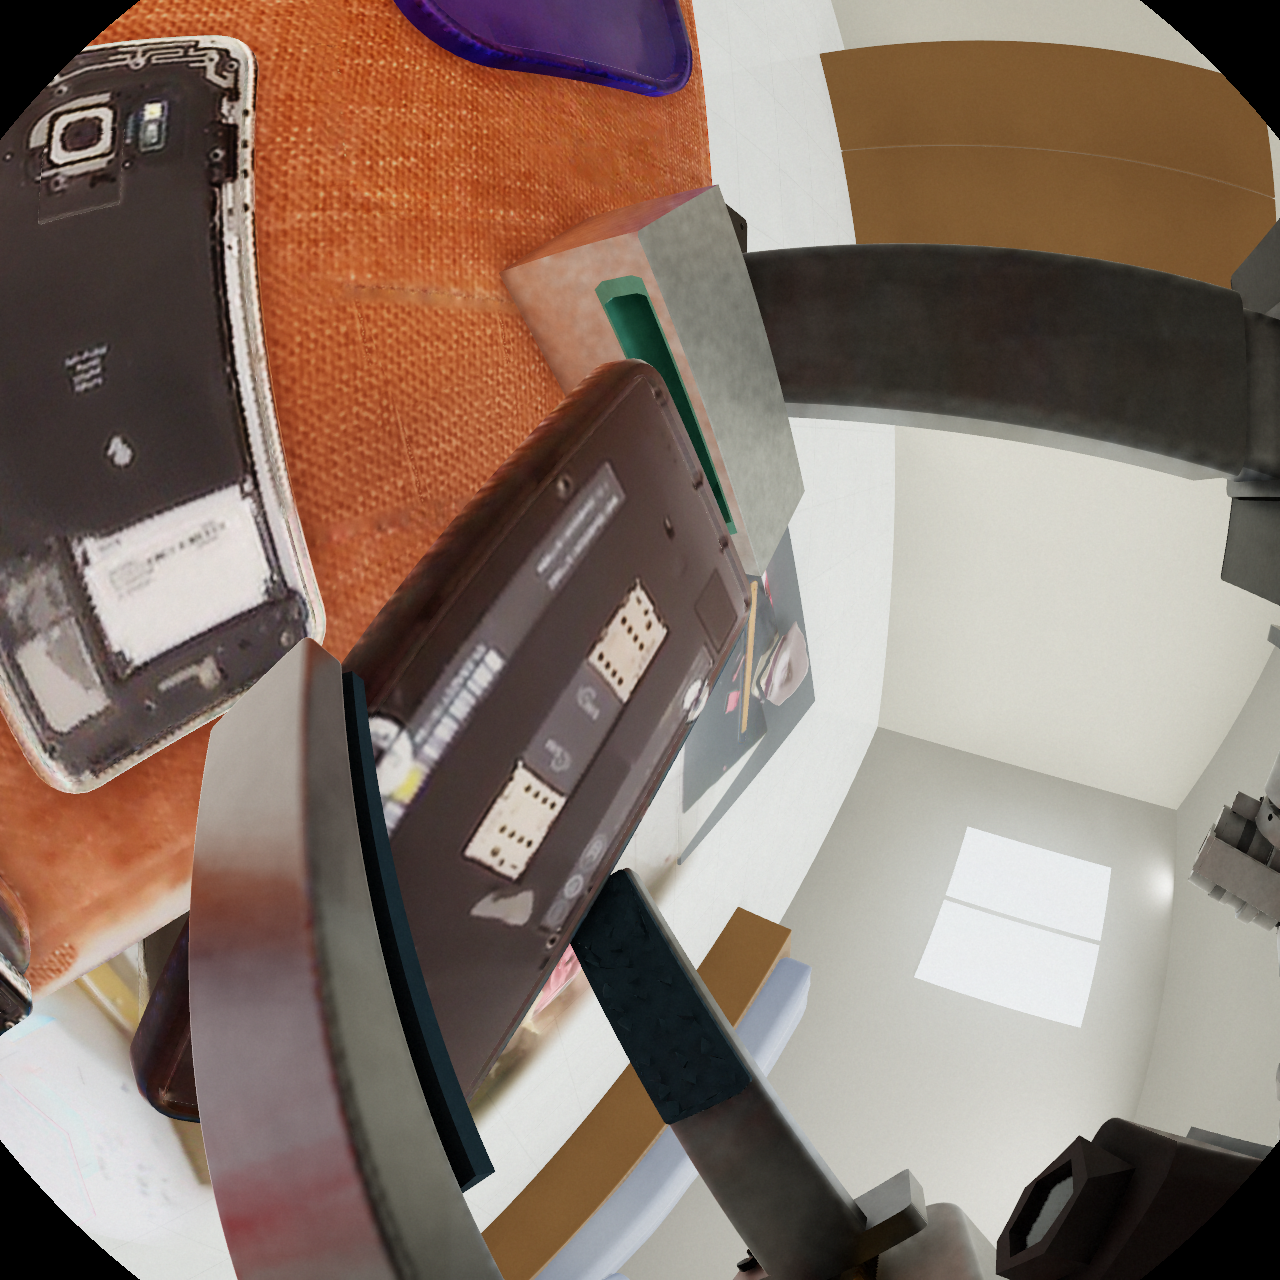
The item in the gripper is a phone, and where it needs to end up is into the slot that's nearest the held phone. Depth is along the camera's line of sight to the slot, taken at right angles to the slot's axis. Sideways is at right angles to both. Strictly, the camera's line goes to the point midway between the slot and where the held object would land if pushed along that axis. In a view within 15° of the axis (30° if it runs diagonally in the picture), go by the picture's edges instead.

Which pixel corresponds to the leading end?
[698, 492]

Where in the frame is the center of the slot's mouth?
[675, 421]

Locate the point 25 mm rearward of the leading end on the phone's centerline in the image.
[641, 579]

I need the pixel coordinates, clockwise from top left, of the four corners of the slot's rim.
[601, 299], [644, 291], [732, 524], [696, 519]

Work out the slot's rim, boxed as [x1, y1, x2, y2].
[601, 291, 732, 524]

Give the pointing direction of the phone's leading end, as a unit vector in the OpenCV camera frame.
[0.48, -0.79, 0.38]

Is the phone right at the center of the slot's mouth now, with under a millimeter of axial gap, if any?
No

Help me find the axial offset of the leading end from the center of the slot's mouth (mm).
30.8

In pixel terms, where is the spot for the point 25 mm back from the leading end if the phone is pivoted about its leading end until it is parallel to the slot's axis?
[641, 579]

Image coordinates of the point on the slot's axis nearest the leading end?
[617, 495]

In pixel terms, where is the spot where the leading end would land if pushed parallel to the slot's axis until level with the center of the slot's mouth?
[751, 412]

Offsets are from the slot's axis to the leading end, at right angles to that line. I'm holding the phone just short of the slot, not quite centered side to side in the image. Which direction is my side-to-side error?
Rightward.

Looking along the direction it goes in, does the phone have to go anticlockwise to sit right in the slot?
No

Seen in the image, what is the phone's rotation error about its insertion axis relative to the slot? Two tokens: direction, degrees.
anticlockwise 2

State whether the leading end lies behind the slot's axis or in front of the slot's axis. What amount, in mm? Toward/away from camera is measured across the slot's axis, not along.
18.9 mm in front

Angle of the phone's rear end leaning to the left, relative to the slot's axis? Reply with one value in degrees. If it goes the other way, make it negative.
0
